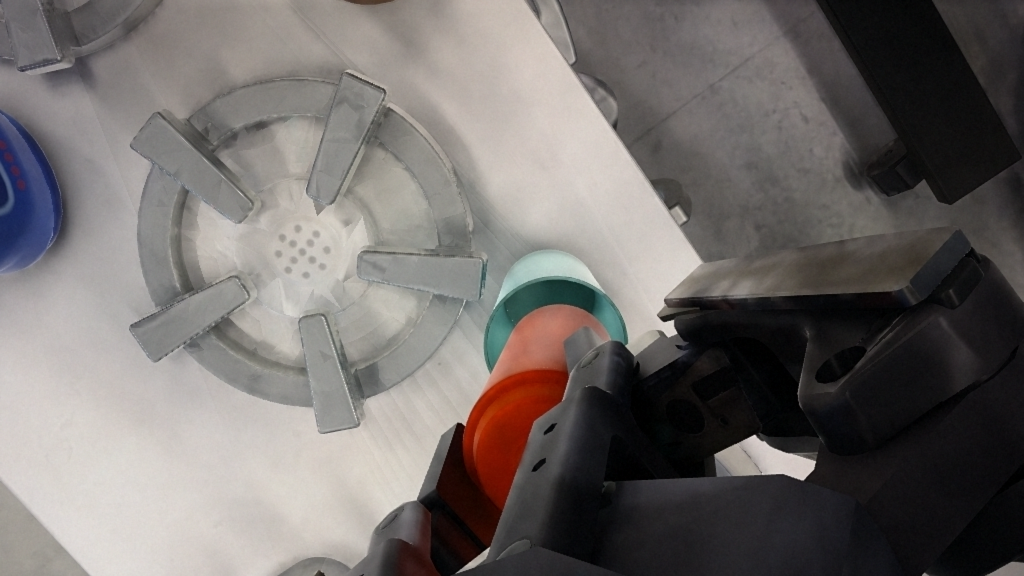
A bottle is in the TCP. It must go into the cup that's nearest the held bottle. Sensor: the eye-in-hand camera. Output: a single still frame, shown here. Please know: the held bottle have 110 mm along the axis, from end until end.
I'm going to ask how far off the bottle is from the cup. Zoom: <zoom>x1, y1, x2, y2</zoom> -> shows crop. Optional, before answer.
<zoom>430, 210, 730, 510</zoom>
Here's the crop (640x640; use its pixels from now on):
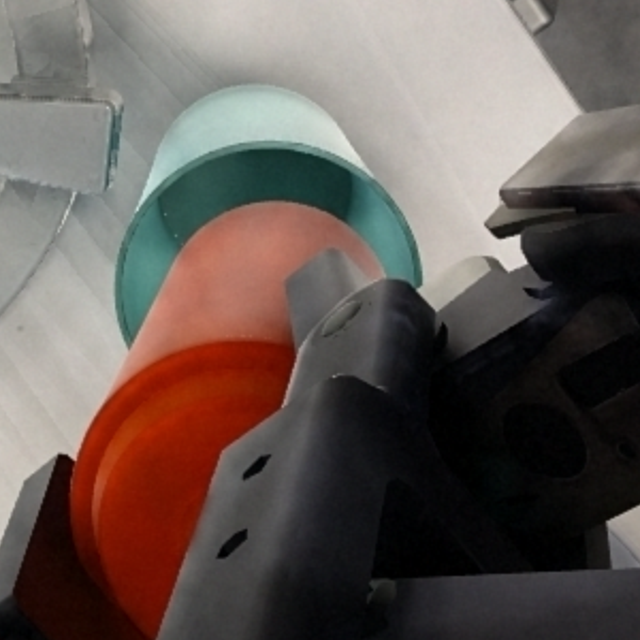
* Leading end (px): [277, 312]
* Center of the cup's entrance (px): [268, 291]
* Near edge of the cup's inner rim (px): [248, 149]
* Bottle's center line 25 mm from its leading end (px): [270, 357]
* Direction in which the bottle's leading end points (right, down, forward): [0.10, -0.15, 0.98]
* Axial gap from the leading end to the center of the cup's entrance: 11.0 mm
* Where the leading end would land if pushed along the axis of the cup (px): [273, 290]
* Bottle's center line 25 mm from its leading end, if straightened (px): [286, 373]
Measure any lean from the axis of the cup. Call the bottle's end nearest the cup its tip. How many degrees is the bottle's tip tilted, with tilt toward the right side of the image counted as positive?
4°
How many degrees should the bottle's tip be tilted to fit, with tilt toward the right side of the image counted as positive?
-4°
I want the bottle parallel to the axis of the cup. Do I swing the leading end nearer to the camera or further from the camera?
Nearer
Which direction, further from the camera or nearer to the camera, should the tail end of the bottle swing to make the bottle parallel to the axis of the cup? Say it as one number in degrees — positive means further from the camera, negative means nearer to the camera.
+6
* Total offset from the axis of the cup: 0.9 mm
